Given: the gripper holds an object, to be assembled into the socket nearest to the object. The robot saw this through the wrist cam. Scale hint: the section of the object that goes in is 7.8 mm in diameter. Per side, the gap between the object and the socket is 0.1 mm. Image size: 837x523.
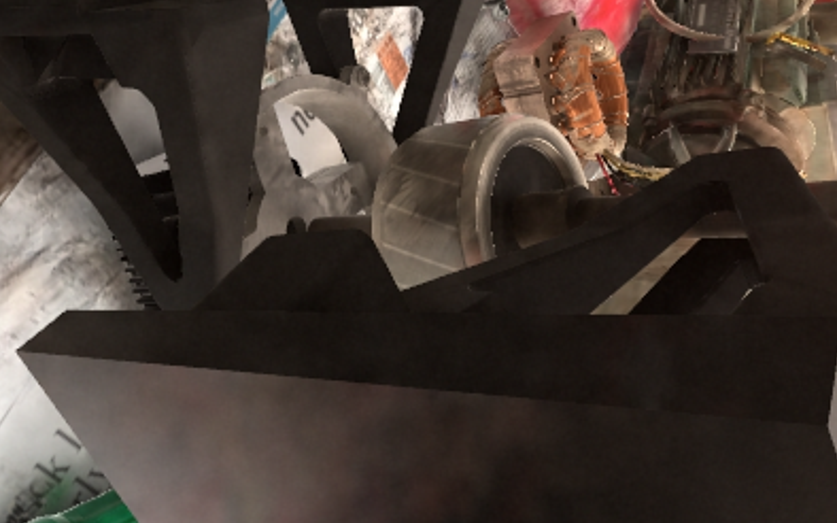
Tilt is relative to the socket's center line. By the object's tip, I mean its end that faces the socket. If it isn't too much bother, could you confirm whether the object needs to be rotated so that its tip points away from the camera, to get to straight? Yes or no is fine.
No
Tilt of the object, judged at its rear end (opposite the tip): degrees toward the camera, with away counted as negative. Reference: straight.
8.8°
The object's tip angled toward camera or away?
away
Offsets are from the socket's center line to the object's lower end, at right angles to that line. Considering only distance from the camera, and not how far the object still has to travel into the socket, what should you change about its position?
Move it closer to the camera
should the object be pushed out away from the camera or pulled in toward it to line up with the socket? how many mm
pulled in toward the camera, 3.7 mm
